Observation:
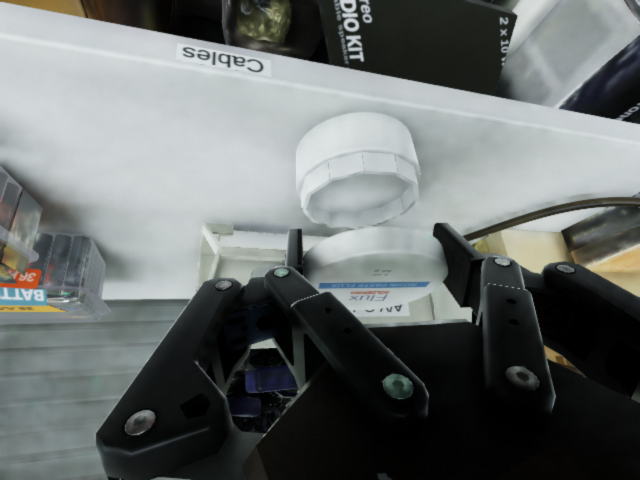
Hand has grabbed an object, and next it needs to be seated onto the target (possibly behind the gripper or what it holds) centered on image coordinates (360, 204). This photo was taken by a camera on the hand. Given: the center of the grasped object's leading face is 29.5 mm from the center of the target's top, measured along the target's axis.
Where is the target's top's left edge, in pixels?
[303, 213]

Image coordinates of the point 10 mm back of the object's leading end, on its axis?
[373, 281]

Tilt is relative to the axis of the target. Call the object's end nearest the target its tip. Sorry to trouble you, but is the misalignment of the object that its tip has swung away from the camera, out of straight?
Yes

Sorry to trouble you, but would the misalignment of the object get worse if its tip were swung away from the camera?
Yes

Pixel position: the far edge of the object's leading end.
[373, 287]

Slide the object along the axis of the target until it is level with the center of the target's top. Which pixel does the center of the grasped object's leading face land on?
[362, 204]

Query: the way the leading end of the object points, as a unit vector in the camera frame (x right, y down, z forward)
[-0.06, -0.86, 0.50]

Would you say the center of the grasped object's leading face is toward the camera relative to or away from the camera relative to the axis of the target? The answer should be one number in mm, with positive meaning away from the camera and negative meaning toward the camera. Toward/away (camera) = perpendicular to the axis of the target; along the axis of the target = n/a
+1

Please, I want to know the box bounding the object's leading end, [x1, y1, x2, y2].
[300, 224, 442, 288]

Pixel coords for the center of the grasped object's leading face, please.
[370, 261]
